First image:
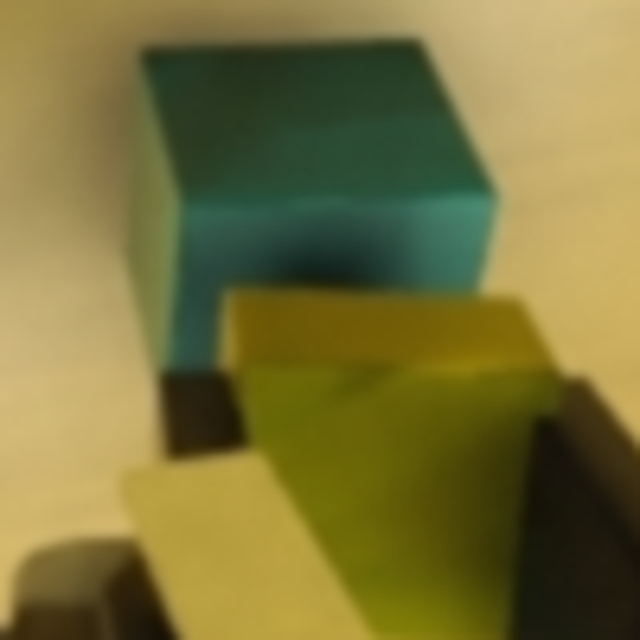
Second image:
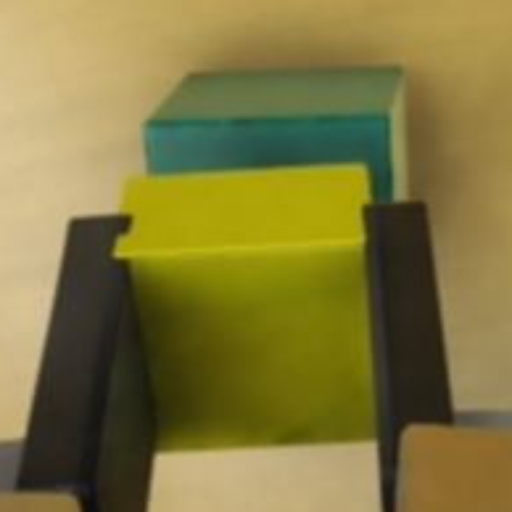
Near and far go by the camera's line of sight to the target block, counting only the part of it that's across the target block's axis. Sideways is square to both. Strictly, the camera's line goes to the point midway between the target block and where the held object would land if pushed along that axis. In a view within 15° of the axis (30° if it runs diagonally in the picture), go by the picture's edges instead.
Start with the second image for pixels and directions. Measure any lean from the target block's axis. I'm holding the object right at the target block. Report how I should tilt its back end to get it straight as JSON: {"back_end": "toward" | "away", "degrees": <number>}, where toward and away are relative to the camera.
{"back_end": "toward", "degrees": 11}
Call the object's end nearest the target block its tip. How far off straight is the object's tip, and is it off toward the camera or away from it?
11°, toward the camera
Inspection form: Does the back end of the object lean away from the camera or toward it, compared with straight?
The back end leans 11° away from the camera.
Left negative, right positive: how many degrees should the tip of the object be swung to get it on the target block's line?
13°
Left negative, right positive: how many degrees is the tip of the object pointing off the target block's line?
-13°
